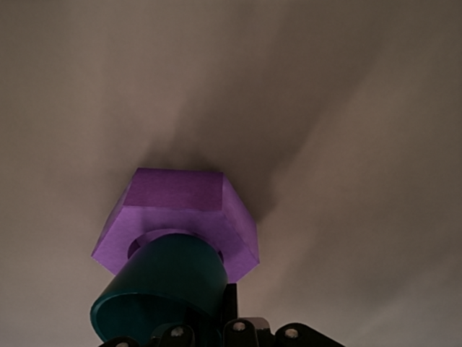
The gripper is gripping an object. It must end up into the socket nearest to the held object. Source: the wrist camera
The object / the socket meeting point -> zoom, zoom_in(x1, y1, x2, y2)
zoom_in(70, 157, 260, 347)
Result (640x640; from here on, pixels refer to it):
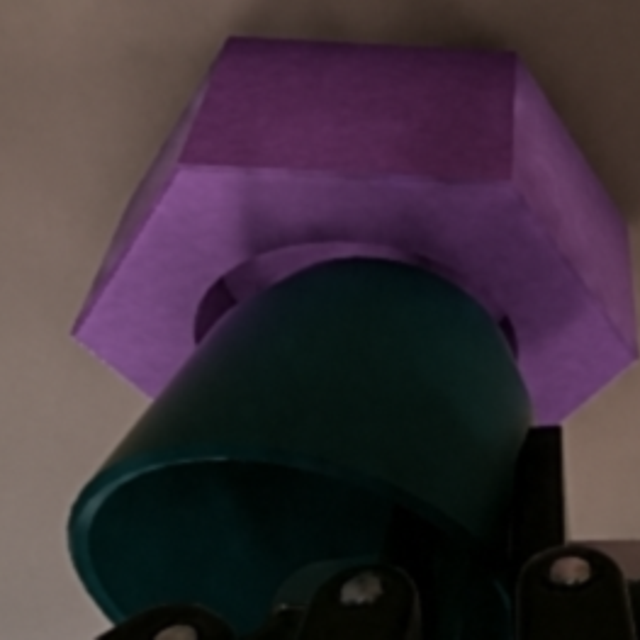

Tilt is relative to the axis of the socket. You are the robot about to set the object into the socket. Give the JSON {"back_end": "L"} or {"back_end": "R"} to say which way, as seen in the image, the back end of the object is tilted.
{"back_end": "L"}

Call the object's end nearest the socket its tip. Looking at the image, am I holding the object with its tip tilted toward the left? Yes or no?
No

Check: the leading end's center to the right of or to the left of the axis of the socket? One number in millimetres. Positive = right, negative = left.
+5.1

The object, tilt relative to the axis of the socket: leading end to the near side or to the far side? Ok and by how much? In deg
5° to the far side

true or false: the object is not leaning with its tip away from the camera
false

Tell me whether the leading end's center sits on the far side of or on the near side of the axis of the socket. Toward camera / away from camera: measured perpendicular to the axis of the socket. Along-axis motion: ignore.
near side

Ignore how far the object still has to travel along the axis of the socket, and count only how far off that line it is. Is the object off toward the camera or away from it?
toward

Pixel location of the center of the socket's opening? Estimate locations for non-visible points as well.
(357, 349)

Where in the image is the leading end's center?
(386, 352)

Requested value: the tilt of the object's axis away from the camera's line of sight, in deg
51

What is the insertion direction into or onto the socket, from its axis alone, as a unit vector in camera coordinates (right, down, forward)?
[0.00, -0.62, 0.79]

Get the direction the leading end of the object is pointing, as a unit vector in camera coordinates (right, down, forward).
[0.14, -0.52, 0.84]

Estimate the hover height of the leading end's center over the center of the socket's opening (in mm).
5.8

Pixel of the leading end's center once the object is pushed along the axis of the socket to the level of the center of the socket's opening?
(390, 324)
